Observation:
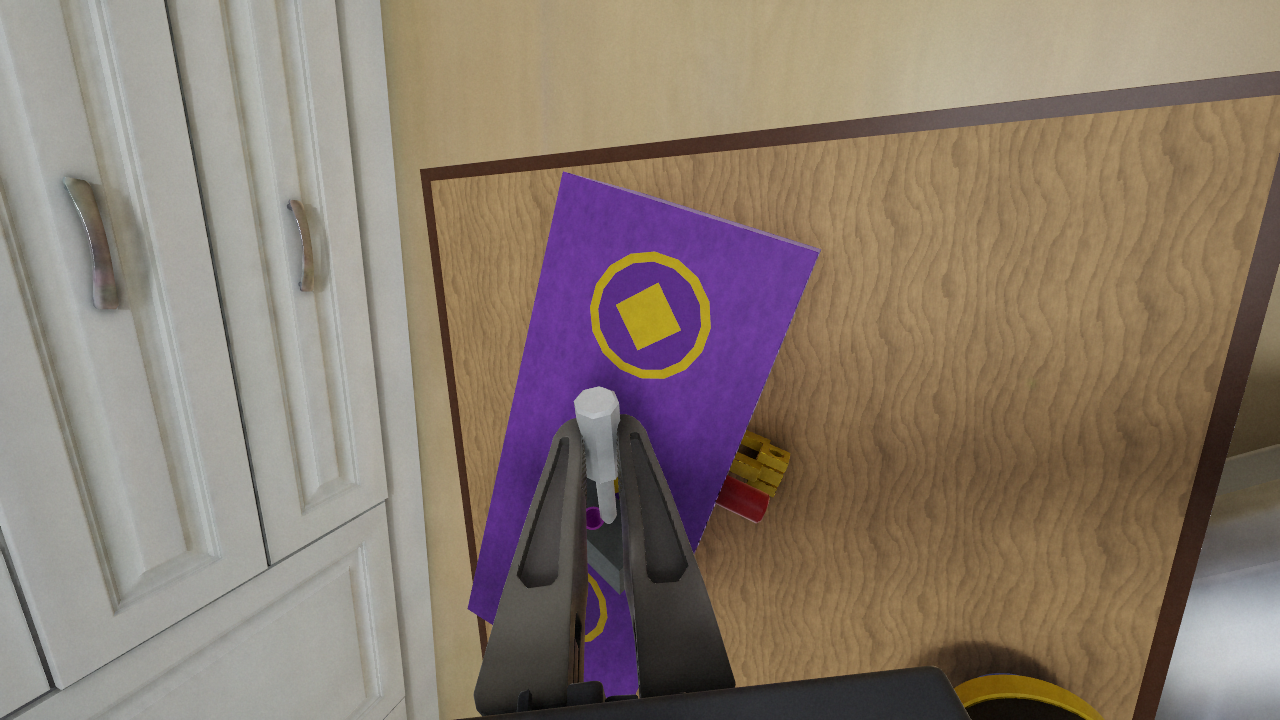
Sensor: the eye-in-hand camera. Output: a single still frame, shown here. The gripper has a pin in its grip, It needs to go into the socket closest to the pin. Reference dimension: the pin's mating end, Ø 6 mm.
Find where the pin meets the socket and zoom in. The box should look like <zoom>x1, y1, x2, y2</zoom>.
<zoom>530, 460, 660, 590</zoom>
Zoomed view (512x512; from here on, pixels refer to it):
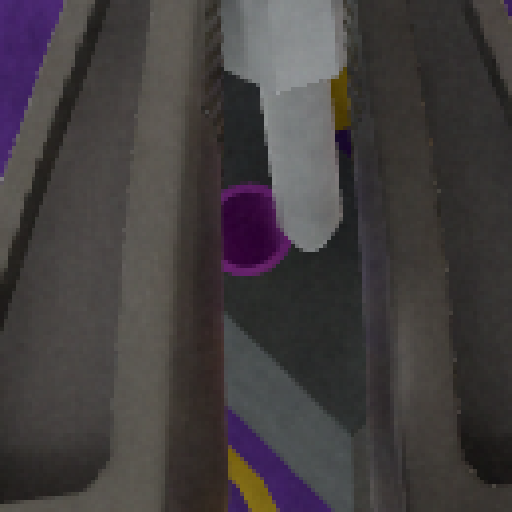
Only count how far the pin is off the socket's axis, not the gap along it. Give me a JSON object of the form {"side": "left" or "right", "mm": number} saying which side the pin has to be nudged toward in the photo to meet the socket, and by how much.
{"side": "left", "mm": 6.0}
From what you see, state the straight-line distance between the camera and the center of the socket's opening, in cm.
19.9 cm
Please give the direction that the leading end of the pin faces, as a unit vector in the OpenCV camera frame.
[0.02, 0.76, 0.65]
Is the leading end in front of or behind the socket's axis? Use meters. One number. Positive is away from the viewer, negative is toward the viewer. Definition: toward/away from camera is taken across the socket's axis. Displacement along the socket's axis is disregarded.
-0.0064
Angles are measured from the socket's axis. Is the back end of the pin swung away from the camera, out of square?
Yes
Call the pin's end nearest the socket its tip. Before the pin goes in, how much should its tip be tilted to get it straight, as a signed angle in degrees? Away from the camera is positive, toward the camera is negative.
+12°
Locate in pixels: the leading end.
(311, 237)
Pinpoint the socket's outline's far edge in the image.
(244, 192)
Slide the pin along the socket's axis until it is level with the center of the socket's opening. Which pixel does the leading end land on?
(314, 283)
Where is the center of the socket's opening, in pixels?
(247, 229)
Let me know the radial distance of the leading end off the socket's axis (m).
0.0088 m
